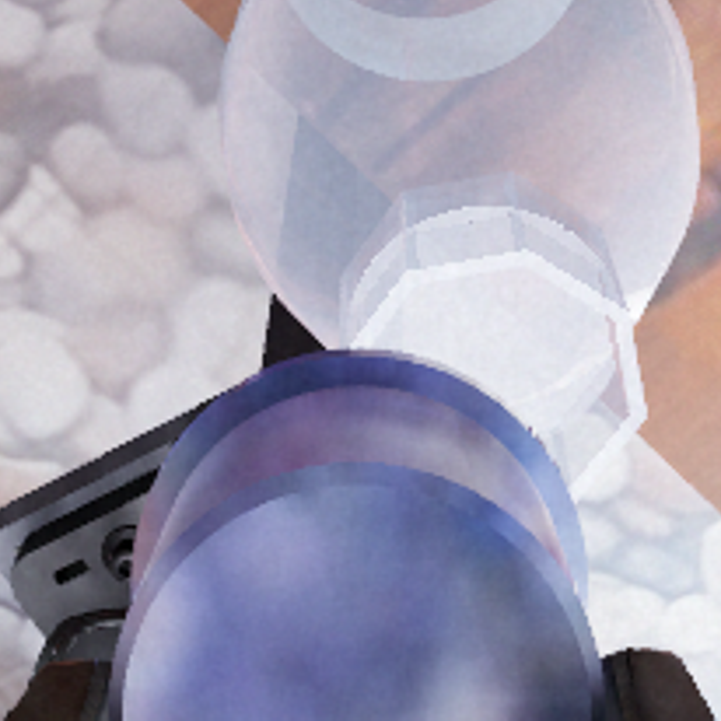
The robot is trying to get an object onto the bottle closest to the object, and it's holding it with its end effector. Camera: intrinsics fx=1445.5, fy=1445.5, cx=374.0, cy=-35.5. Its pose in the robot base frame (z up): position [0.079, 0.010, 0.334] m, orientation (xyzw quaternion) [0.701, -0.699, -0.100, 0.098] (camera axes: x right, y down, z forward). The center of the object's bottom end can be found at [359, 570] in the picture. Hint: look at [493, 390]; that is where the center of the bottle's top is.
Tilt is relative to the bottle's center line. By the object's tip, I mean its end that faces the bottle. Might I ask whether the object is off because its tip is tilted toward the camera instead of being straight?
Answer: No
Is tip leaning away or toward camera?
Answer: away
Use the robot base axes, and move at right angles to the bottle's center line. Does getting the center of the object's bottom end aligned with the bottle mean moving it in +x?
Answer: yes
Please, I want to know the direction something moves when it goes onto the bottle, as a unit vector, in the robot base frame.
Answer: [0.00, 0.00, -1.00]
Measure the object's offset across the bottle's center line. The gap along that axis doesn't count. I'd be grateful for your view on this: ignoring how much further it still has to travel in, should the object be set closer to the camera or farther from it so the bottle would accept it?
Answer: closer
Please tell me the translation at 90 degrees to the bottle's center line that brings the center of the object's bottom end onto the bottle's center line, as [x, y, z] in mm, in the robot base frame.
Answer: [1.4, -11.4, 0.0]
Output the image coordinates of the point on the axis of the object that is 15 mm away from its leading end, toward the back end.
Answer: [357, 674]
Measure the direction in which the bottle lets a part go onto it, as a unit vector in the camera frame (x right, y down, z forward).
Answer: [0.00, -0.28, 0.96]
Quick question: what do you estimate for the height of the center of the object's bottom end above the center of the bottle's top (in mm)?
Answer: 22
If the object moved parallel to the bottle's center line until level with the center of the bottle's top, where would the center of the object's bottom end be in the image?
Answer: [363, 403]
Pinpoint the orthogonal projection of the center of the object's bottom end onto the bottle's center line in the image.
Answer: [516, 555]
